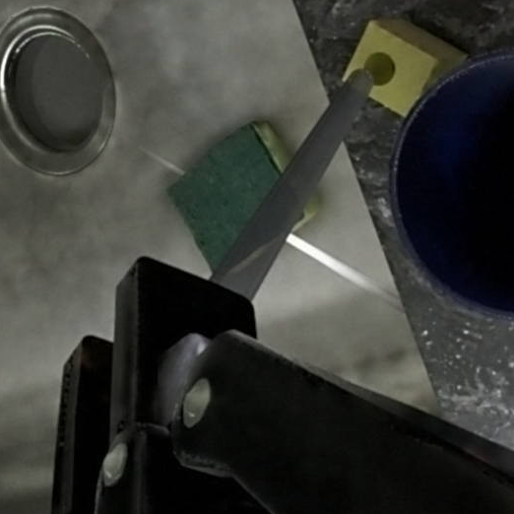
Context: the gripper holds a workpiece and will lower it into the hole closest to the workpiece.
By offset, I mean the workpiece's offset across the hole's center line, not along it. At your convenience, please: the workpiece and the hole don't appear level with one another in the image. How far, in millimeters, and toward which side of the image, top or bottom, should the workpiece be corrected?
Toward the top, 3 mm
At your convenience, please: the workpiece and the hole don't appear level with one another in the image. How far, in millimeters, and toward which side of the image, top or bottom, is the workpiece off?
Toward the bottom, 3 mm
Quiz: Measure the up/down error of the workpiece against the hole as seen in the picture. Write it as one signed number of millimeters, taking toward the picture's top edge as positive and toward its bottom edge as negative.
-3 mm
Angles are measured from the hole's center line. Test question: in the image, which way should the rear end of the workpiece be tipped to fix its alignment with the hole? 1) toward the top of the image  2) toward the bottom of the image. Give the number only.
1
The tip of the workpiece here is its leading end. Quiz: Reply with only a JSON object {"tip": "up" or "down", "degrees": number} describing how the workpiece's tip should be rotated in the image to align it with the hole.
{"tip": "down", "degrees": 11}
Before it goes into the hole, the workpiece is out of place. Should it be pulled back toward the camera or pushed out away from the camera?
Pulled back
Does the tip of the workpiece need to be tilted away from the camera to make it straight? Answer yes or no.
no
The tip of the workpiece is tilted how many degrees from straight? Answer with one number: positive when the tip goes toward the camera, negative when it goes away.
-12°
